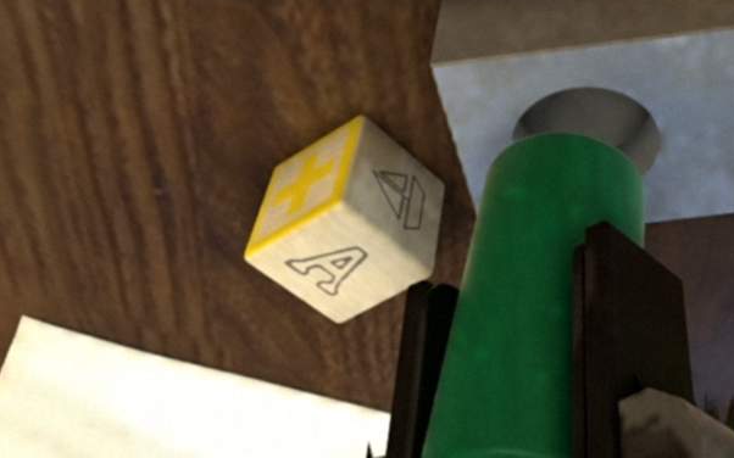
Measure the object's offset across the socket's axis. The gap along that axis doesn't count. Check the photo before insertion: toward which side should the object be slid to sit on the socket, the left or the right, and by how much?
The right, 4.1 mm
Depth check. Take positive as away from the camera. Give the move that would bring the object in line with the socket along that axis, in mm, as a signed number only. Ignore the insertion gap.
+7.0
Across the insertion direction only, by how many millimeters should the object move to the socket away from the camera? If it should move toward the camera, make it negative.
+7.0 mm
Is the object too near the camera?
Yes
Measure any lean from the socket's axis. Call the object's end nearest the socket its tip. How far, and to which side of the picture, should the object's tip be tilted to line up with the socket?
6° to the left
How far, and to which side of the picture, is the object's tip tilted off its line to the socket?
6° to the right
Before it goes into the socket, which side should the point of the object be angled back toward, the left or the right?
It should be angled back toward the left.
